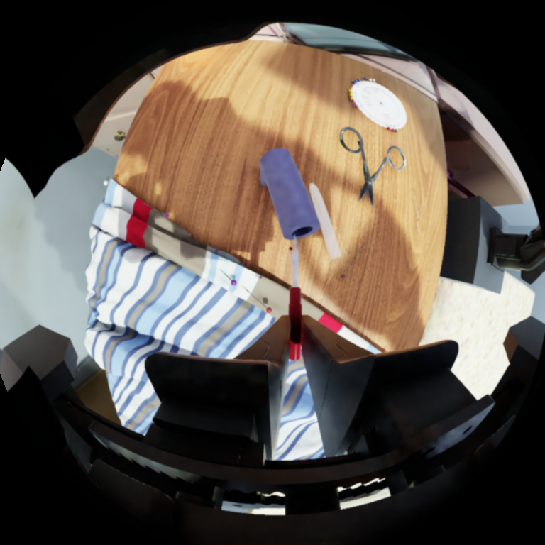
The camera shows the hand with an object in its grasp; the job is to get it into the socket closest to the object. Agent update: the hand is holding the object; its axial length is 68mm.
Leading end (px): (294,234)
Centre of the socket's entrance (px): (302,231)
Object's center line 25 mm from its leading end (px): (295,281)
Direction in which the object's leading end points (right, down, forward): [-0.01, -1.00, 0.01]
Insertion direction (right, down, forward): [-0.26, -0.95, 0.19]

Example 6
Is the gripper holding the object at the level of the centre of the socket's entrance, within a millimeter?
Yes
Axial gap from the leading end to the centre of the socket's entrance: 0.7 mm
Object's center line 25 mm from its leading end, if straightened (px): (308,279)

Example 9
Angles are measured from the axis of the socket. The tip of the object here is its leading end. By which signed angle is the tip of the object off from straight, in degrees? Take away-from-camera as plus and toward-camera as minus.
-8°

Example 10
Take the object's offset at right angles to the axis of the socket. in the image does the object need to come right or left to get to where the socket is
right

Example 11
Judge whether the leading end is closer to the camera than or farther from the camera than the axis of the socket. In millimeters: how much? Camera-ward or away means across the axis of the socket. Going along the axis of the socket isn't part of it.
1.1 mm closer

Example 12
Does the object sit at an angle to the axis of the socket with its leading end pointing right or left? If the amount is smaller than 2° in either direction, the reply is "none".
Right

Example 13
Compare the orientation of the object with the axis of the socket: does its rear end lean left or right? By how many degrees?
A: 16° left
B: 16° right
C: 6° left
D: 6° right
A
